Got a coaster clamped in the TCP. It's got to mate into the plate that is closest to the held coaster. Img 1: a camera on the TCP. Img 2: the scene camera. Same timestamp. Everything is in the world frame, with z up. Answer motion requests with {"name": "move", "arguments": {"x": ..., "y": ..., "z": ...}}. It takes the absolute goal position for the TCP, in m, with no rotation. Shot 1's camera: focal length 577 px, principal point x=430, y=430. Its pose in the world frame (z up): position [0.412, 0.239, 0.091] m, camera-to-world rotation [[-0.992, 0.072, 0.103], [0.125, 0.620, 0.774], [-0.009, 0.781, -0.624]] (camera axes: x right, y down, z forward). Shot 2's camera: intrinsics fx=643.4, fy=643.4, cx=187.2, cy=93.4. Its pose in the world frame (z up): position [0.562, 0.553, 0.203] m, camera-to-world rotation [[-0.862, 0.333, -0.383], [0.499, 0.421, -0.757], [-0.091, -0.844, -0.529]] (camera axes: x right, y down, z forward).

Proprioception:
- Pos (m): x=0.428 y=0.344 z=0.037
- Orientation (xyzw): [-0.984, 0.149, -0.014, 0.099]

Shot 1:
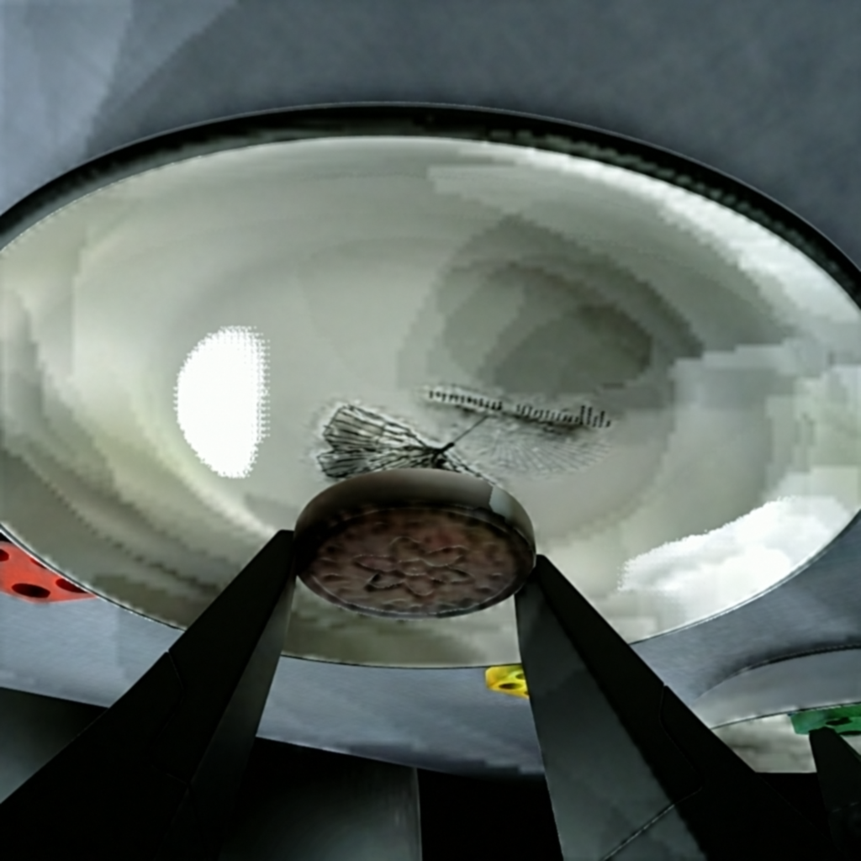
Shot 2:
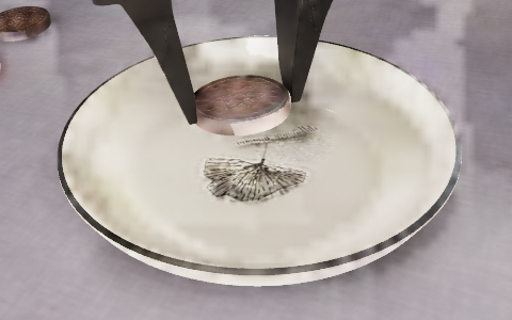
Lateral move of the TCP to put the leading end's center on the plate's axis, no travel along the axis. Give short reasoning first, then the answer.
Now at x=0.428 y=0.344 z=0.037
Move by x=0.001 y=0.009 z=0.000
x: 0.428 + 0.001 = 0.429
y: 0.344 + 0.009 = 0.353
z: 0.037 + 0.000 = 0.037
Answer: {"name": "move", "arguments": {"x": 0.429, "y": 0.353, "z": 0.037}}
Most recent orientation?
[-0.984, 0.149, -0.014, 0.099]
